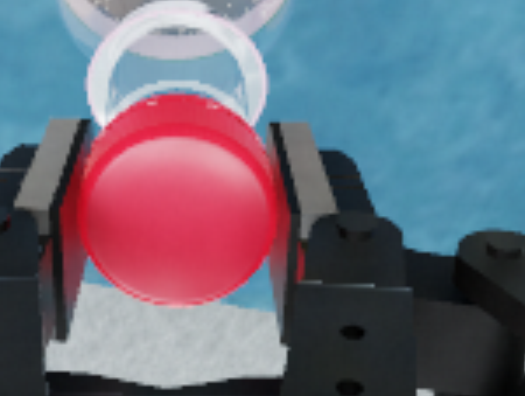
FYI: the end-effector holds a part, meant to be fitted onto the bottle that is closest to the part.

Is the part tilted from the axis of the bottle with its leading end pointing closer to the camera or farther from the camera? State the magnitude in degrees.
18° farther
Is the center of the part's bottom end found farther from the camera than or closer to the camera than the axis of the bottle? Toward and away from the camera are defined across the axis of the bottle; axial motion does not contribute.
Farther
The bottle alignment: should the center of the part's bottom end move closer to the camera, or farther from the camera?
Closer
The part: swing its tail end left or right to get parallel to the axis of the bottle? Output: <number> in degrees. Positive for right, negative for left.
0
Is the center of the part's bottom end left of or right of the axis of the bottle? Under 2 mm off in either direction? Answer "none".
none
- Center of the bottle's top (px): (177, 142)
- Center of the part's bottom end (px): (178, 183)
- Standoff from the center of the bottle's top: 7.3 mm
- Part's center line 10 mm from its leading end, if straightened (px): (178, 222)
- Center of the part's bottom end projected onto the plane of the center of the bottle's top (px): (177, 157)
